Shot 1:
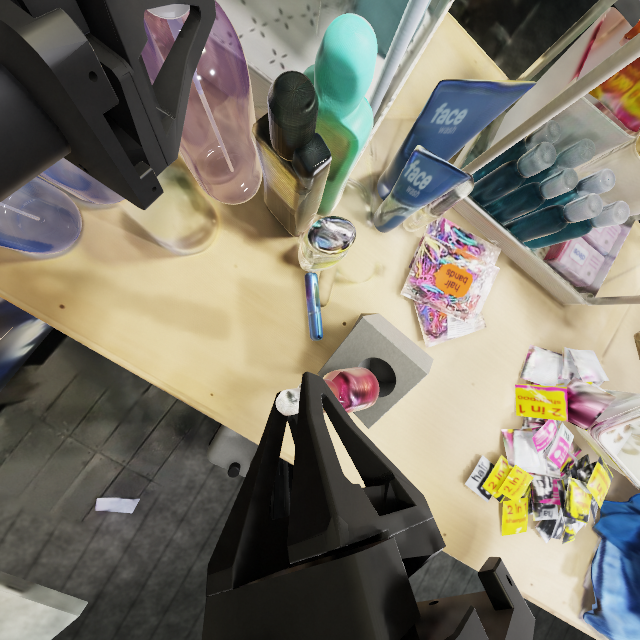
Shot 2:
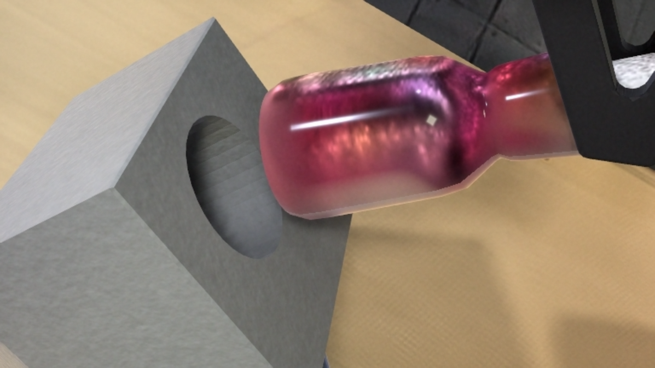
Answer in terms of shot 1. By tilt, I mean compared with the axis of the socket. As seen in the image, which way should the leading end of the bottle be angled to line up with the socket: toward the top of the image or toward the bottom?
top
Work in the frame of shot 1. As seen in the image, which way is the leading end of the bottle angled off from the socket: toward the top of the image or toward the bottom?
bottom
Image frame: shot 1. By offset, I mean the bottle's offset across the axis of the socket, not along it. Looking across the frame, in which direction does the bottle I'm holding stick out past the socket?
To the left.
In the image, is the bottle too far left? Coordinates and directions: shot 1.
Yes
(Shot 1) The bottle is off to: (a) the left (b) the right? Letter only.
a
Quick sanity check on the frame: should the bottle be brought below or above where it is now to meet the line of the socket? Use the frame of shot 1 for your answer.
Above
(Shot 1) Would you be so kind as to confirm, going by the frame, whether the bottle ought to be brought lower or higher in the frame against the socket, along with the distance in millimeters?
Higher, 7 mm
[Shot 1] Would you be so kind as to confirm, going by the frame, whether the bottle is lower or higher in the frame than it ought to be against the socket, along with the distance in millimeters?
Lower, 7 mm
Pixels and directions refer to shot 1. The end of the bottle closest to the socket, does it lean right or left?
It leans right.
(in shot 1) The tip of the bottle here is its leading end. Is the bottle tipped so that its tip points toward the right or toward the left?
Its tip points toward the right.
